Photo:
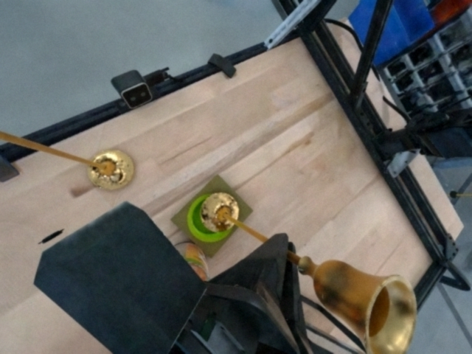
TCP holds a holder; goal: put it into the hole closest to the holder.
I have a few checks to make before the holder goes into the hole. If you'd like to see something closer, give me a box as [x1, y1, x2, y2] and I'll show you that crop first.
[170, 144, 380, 354]
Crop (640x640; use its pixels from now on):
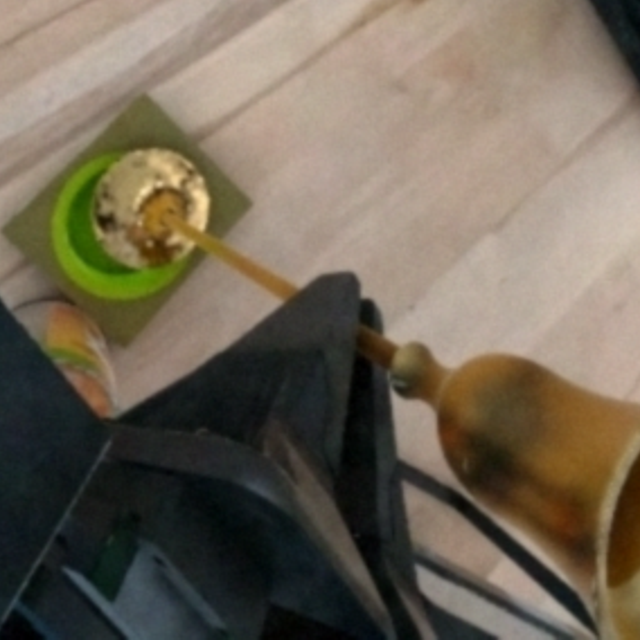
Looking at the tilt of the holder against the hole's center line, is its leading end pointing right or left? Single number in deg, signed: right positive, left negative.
-6.3
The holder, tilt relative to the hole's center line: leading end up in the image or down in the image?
Up
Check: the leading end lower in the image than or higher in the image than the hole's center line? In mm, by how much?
Higher, 9.6 mm
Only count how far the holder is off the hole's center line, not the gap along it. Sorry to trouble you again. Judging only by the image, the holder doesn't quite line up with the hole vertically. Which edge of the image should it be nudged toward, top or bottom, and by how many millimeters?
Bottom, 9.6 mm
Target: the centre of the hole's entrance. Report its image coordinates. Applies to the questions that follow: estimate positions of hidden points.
(127, 224)
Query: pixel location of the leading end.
(151, 207)
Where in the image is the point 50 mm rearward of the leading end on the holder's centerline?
(179, 225)
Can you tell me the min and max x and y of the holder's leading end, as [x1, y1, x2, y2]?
[91, 148, 206, 267]
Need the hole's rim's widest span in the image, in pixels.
125 px
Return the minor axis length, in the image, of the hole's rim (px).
118 px
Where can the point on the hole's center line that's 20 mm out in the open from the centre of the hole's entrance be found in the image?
(132, 229)
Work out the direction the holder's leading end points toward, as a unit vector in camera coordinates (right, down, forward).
[-0.36, 0.03, 0.93]
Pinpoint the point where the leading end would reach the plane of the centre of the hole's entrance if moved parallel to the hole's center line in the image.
(149, 206)
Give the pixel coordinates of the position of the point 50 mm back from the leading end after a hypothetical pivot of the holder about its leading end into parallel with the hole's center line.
(168, 218)
